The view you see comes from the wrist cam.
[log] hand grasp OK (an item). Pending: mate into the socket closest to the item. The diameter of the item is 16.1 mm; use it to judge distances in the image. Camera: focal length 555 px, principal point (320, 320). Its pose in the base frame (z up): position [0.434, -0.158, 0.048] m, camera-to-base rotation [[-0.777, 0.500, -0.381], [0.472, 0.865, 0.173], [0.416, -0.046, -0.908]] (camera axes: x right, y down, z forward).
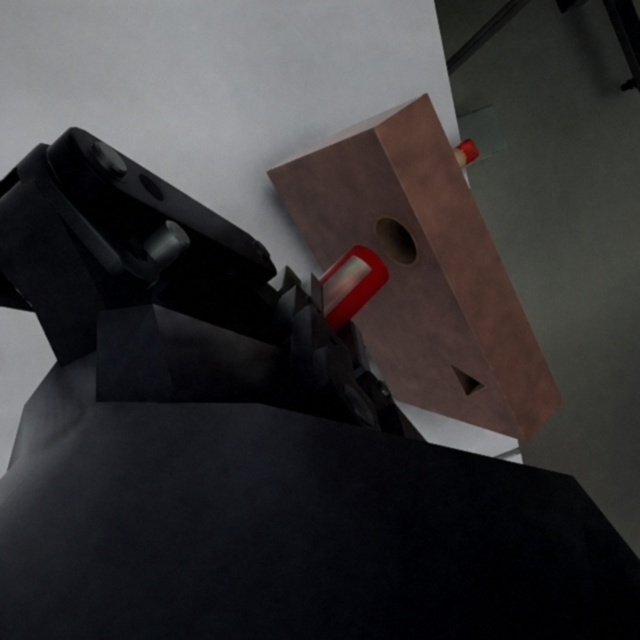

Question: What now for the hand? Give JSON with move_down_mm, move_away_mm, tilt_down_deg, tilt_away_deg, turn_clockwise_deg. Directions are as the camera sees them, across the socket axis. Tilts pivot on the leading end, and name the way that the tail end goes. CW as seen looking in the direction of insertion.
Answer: {"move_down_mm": -0.5, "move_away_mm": -2.2, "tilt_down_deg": -6, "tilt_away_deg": -1, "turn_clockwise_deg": 0}
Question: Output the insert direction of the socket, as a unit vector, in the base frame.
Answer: [-1.00, -0.10, 0.00]
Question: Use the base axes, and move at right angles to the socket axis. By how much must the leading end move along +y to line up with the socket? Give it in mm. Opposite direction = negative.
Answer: -1
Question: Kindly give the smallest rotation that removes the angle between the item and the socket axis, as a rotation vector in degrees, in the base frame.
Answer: [0, 0, -6]
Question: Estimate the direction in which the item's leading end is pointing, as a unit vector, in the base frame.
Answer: [-0.98, -0.21, 0.00]
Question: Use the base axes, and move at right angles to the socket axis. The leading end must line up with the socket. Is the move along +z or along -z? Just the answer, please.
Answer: +z
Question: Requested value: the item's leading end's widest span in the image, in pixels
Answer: 49 px
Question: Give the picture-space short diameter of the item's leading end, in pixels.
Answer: 23 px
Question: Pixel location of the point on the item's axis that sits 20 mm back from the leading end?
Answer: (329, 304)
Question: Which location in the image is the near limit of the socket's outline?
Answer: (408, 231)
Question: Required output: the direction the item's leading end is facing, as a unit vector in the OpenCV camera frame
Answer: [0.66, -0.67, 0.34]
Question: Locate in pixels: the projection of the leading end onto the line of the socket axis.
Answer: (371, 260)
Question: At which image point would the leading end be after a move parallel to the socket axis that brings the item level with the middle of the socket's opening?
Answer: (394, 244)
